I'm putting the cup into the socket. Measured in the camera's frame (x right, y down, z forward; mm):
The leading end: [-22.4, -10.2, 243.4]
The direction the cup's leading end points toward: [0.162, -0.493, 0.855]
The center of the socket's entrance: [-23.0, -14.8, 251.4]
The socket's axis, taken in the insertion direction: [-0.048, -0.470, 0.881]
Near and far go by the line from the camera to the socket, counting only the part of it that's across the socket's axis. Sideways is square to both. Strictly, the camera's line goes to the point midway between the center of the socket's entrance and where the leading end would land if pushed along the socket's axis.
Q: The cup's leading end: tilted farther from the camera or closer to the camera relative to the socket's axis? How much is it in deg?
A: 3 degrees closer
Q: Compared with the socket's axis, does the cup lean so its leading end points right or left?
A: Right
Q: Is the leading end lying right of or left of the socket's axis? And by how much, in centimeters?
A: 0.0 cm
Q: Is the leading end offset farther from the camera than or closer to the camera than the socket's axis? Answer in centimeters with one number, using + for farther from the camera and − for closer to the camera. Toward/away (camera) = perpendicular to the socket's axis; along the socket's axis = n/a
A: 0.0
